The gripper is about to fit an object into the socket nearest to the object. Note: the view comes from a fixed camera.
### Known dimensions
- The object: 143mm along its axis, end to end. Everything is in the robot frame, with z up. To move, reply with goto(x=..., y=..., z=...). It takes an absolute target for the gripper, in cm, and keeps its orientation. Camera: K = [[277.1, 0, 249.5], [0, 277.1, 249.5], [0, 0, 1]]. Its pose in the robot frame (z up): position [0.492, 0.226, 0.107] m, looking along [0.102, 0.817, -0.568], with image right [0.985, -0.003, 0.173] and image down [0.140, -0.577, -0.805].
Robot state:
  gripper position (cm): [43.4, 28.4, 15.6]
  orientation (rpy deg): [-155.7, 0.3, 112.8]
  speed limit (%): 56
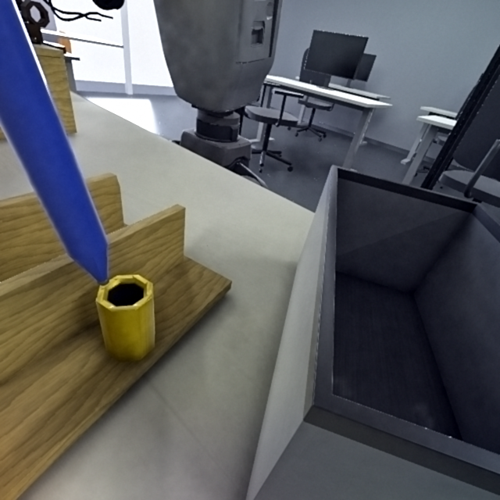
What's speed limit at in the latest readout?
56%
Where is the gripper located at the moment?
[43.4, 28.4, 15.6]
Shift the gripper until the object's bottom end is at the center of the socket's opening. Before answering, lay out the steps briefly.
Now at [43.4, 28.4, 15.6]
Move by [0.5, 0.2, -0.4]
x: 43.4 + 0.5 = 43.9
y: 28.4 + 0.2 = 28.6
z: 15.6 - 0.4 = 15.2
Answer: goto(x=43.9, y=28.6, z=15.2)
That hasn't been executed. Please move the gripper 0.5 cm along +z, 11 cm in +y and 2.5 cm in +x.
goto(x=45.9, y=39.4, z=16.1)
